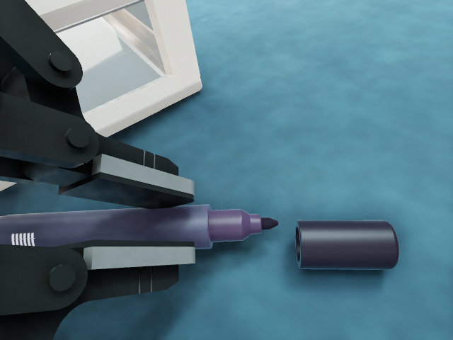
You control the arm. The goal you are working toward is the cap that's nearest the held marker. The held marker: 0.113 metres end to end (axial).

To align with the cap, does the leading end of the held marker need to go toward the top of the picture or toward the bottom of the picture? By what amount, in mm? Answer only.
down, 7.7 mm
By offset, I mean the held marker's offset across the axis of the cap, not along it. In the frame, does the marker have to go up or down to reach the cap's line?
It has to go down in the frame.
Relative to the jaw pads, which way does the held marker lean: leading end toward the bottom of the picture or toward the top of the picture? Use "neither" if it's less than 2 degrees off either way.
neither
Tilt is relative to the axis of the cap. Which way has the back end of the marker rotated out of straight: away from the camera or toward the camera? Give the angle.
Toward the camera, 2°
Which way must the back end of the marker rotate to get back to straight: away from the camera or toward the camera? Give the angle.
Away from the camera, 2°
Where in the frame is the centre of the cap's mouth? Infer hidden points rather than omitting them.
(297, 244)
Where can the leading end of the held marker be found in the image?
(278, 222)
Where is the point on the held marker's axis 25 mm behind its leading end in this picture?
(212, 226)
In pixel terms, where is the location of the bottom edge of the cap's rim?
(298, 261)
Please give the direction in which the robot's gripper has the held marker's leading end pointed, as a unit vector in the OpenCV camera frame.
[1.00, -0.06, -0.06]
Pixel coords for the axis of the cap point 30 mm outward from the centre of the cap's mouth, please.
(217, 243)
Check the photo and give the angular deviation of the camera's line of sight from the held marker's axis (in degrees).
84 degrees
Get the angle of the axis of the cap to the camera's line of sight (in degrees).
83 degrees
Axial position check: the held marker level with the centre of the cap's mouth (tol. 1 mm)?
no
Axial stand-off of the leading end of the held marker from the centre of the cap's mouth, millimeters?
6.9 mm
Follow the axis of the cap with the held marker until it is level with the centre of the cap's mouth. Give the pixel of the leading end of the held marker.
(297, 222)
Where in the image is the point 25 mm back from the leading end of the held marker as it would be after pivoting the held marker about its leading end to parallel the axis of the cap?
(212, 223)
